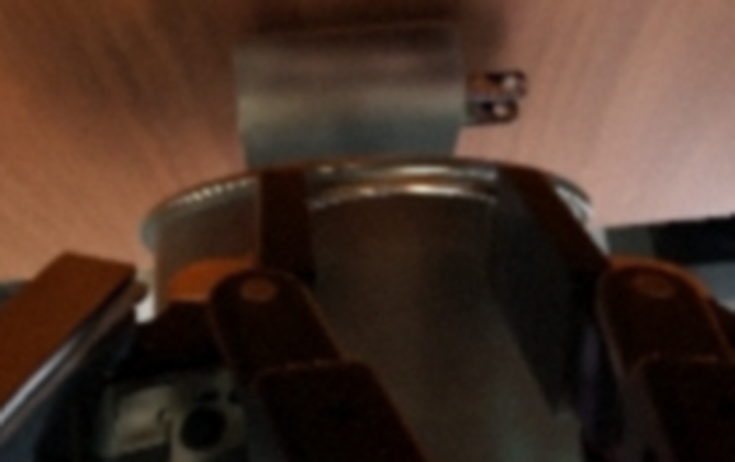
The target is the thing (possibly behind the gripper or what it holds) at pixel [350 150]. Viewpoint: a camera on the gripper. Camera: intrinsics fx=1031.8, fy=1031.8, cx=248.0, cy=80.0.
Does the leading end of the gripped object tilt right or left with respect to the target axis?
right
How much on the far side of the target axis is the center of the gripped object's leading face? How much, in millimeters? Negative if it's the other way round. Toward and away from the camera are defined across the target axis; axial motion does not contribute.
+6.1
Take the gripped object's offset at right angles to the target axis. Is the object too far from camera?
Yes
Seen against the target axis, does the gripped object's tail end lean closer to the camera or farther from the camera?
farther
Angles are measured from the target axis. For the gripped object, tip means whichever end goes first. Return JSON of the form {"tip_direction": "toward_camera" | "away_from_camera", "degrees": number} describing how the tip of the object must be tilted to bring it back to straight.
{"tip_direction": "away_from_camera", "degrees": 4.4}
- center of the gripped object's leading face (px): (360, 224)
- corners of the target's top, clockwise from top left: (236, 129), (468, 112), (452, 168), (246, 182)
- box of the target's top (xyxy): [236, 112, 468, 182]
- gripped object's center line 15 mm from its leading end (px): (365, 294)
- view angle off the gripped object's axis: 75.6 deg
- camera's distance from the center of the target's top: 22.8 cm
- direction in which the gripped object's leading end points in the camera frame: [-0.03, -0.92, 0.39]
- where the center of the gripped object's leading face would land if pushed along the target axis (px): (353, 160)
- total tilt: 4.8 deg
